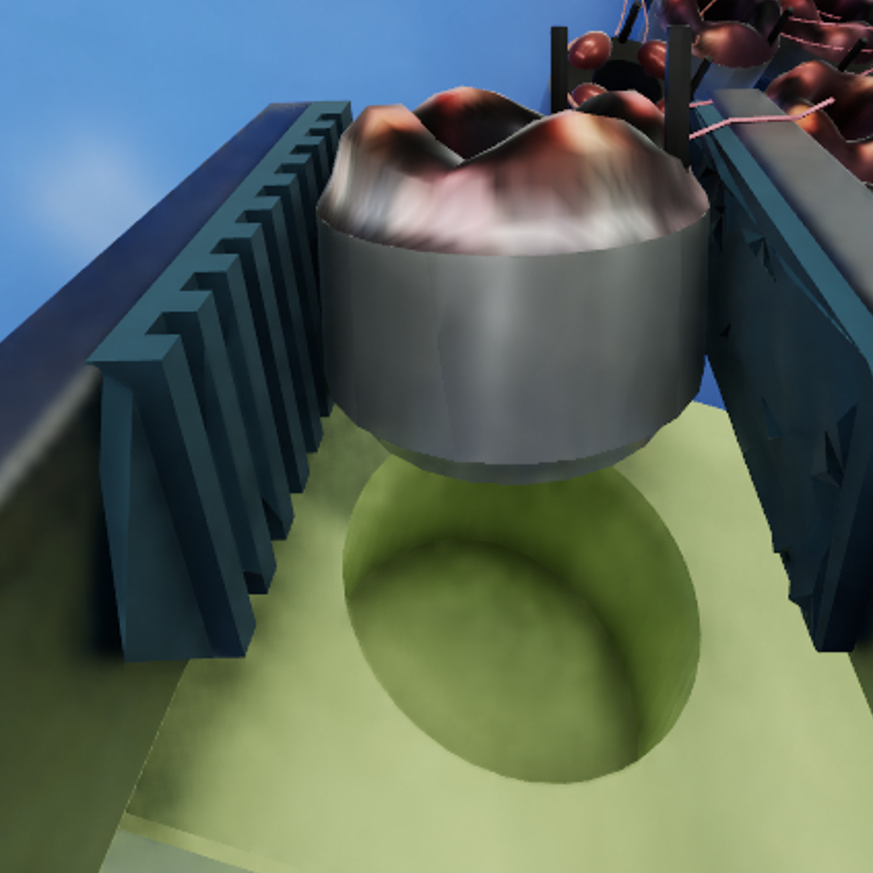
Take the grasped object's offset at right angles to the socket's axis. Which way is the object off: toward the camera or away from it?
Away from the camera, 0.8 mm.
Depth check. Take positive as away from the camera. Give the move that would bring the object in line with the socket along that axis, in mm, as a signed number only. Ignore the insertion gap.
-0.8
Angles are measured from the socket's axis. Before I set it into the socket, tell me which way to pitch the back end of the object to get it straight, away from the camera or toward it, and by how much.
Toward the camera by 6°
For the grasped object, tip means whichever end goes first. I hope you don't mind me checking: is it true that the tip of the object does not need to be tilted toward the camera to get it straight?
Yes
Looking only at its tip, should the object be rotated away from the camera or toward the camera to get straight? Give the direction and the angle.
Away from the camera, 6°
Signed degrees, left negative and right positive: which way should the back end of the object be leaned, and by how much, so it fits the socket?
+17°
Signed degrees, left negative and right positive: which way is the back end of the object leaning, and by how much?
-17°
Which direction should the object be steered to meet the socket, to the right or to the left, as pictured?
It should be steered to the right.
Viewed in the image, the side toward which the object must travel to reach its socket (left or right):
Right
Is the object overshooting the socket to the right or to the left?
left
